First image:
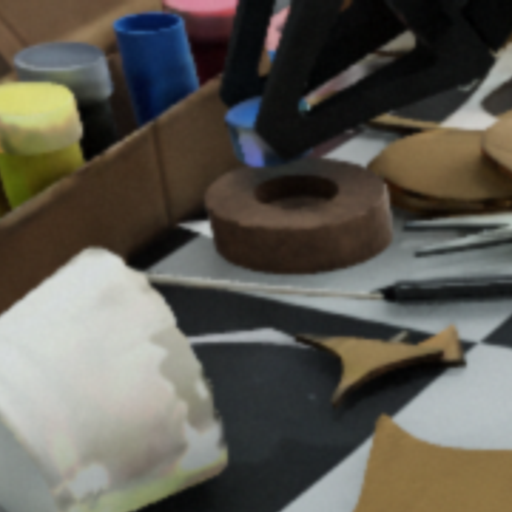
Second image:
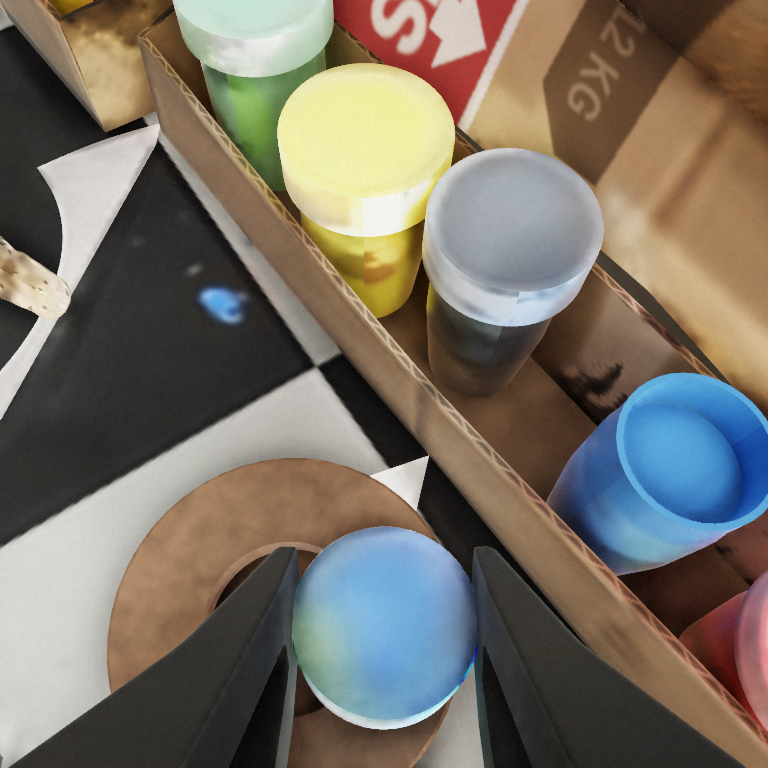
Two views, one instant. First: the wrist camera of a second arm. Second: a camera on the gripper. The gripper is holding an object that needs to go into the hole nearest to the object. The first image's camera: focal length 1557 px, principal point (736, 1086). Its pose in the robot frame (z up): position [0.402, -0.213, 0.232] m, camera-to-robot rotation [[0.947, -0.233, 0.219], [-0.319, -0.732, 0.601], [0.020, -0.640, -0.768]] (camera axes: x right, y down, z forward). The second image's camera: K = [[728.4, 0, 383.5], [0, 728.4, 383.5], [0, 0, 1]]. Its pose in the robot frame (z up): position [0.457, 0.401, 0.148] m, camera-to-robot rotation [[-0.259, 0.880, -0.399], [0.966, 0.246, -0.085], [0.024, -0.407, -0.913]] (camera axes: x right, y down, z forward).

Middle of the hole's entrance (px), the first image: (296, 191)
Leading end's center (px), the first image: (277, 148)
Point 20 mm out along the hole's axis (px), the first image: (284, 126)
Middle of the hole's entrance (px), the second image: (286, 625)
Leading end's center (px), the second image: (383, 633)
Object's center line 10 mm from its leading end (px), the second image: (385, 619)
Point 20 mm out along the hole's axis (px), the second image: (273, 611)
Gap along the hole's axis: 0.81 cm
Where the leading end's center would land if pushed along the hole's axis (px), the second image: (382, 637)
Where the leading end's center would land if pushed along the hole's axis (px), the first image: (281, 173)
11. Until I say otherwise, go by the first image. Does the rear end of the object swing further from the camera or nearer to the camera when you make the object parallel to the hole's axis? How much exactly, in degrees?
Further, 2°
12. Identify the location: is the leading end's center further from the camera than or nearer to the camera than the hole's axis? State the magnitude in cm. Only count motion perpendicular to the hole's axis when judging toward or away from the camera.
Further, 1.64 cm
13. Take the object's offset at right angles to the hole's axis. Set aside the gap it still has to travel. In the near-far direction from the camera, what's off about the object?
It's too far from the camera.
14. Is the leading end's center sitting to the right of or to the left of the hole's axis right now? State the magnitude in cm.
Left, 0.37 cm
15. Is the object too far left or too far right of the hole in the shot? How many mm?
Left, 3.7 mm
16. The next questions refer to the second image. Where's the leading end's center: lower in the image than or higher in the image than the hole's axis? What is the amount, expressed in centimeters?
Lower, 0.19 cm
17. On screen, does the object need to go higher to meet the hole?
Yes
